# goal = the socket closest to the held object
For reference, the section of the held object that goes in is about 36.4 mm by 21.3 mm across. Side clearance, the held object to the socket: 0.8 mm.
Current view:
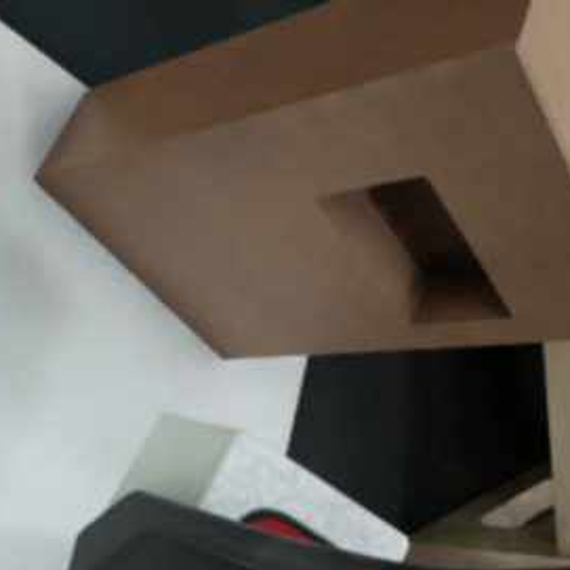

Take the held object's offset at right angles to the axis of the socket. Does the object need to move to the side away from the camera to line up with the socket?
Yes
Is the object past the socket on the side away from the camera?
No
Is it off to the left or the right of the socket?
left
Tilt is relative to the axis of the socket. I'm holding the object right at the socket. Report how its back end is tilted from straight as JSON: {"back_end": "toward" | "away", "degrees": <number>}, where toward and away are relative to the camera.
{"back_end": "away", "degrees": 12}
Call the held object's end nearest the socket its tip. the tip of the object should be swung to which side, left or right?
left
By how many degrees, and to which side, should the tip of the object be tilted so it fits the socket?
7° to the left
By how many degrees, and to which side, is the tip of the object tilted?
7° to the right
